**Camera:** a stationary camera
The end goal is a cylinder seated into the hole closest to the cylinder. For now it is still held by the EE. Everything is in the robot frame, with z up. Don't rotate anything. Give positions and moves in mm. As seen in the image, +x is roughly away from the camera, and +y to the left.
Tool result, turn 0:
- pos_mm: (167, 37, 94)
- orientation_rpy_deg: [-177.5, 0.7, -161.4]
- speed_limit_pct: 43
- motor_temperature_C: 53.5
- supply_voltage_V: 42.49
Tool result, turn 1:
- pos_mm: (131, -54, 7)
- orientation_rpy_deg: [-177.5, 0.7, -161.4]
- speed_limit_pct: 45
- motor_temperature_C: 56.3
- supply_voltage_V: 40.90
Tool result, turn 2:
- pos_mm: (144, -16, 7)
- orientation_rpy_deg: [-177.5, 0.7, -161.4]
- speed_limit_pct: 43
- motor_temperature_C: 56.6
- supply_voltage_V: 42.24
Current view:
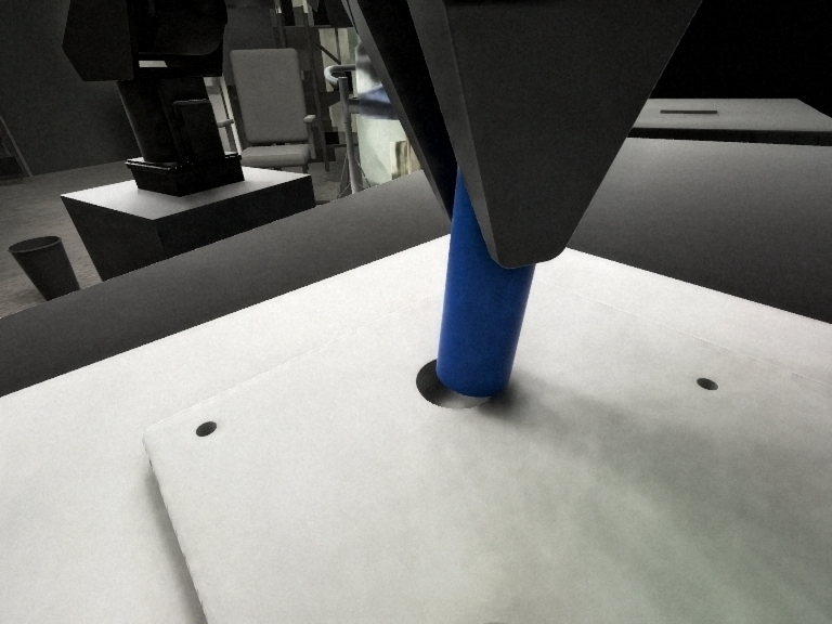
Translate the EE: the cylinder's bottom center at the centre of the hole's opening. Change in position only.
(-1, 4, -1)
